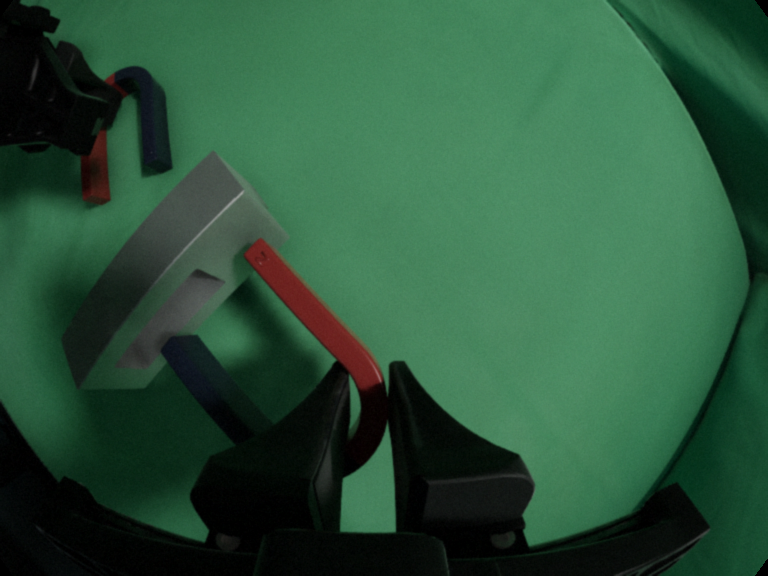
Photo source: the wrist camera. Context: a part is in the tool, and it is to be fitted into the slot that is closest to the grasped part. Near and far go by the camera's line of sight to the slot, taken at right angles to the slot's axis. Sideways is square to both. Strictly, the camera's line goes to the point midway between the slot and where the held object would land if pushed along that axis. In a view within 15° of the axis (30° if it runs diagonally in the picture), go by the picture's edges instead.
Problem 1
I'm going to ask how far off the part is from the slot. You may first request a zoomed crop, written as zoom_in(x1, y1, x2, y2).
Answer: zoom_in(40, 110, 480, 550)
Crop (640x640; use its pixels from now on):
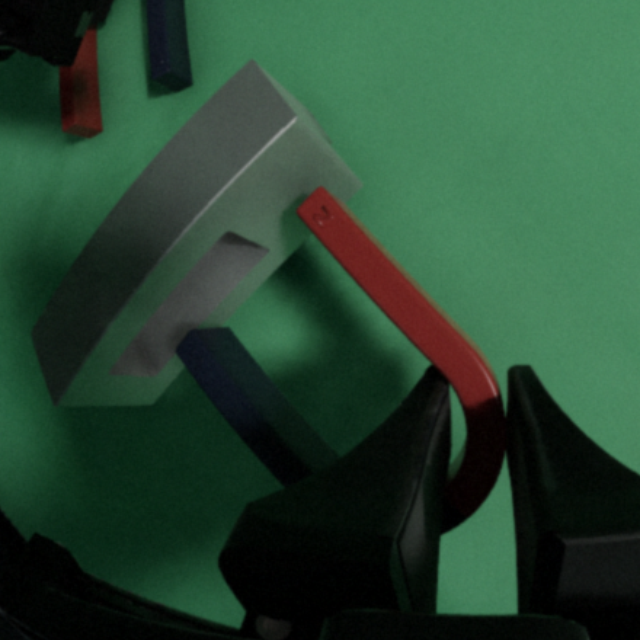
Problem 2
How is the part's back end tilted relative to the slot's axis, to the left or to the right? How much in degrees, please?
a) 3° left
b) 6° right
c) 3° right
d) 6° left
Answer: b
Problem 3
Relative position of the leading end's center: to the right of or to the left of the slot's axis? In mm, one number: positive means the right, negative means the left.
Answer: 23.2
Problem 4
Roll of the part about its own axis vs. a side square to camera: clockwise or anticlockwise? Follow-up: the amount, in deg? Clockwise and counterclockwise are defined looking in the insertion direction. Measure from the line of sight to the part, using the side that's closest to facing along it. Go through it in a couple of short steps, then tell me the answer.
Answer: Across its leading end, its midline runs from (192, 346) to (333, 193)
Square to the camera, that would run from (175, 345) to (339, 205)
So it's rolled about 18° anticlockwise
So: anticlockwise, 18°
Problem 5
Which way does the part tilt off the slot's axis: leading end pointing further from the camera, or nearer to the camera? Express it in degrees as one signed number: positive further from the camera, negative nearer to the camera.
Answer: -8
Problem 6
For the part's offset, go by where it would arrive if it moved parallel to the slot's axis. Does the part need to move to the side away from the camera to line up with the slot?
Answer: Yes
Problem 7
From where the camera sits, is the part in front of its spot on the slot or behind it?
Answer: in front
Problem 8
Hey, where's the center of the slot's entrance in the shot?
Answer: (184, 313)
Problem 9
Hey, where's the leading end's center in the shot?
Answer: (256, 273)
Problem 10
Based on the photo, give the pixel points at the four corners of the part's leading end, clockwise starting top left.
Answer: (319, 183), (344, 202), (211, 344), (170, 349)
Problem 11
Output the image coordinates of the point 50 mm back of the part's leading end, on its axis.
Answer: (384, 419)
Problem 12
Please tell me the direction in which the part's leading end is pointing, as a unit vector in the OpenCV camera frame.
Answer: [-0.70, -0.71, 0.05]
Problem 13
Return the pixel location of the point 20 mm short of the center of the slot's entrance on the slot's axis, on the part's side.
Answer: (215, 370)
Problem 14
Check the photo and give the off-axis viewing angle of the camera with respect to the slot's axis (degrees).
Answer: 59°
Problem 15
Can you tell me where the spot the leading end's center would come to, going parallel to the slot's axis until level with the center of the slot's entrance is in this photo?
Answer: (242, 252)
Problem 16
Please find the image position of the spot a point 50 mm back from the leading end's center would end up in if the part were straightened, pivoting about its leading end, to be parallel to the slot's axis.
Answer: (369, 430)
